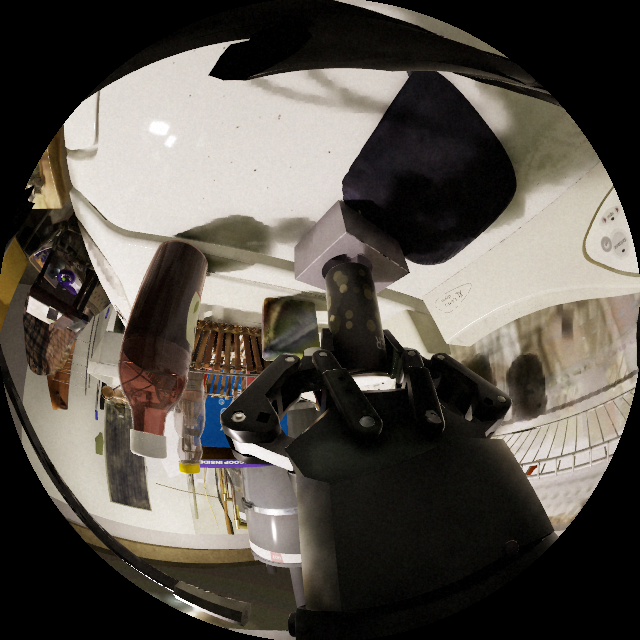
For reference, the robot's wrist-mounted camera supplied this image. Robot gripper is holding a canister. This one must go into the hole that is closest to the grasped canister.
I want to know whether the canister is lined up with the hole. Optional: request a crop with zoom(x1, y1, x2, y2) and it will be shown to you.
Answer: zoom(230, 220, 440, 430)
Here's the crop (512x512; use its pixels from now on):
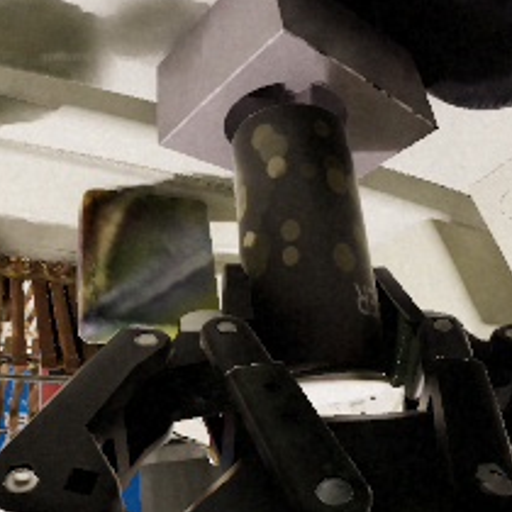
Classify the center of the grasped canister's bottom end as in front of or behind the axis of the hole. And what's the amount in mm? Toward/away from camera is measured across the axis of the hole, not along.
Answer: 2 mm in front
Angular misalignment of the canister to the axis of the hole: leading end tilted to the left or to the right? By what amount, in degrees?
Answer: 1° right
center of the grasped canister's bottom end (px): [289, 136]
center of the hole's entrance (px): [286, 124]
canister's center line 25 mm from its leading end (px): [298, 197]
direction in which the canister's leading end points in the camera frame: [-0.07, -0.91, 0.41]
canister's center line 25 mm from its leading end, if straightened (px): [299, 197]
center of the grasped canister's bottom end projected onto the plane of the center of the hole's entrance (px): [286, 120]
